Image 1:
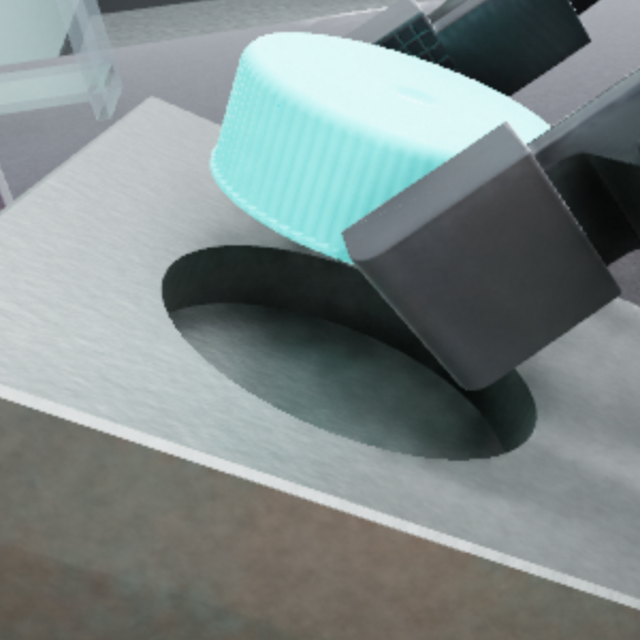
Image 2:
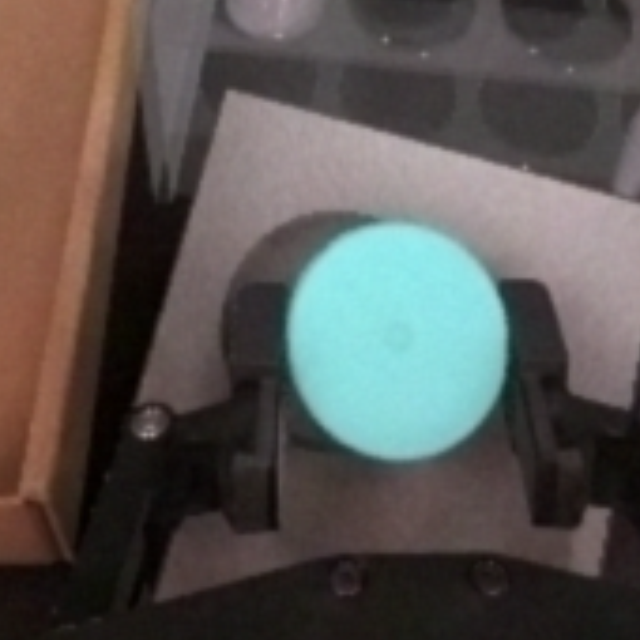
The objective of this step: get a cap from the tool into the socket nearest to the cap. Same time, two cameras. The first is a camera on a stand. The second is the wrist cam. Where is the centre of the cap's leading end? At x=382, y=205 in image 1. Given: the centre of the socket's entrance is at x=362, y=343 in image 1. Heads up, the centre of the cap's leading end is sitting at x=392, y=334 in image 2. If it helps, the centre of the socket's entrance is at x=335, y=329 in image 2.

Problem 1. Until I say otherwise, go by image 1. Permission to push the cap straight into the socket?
Not yet. Swing the cap's rear end 6° to the right and 4° further from the camera, pivoting on its leading end. Move the cap 4 mm to the right and 8 mm nearer to the camera. Then slide it straight in.
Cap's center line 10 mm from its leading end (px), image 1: x=408, y=119
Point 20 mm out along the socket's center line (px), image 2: x=339, y=350
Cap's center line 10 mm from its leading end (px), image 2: x=396, y=336
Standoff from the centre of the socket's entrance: 12 mm
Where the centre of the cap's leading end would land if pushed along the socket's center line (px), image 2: x=386, y=322
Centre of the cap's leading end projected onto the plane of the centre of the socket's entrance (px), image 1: x=338, y=301
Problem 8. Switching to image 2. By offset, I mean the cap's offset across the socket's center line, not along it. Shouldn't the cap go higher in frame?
No
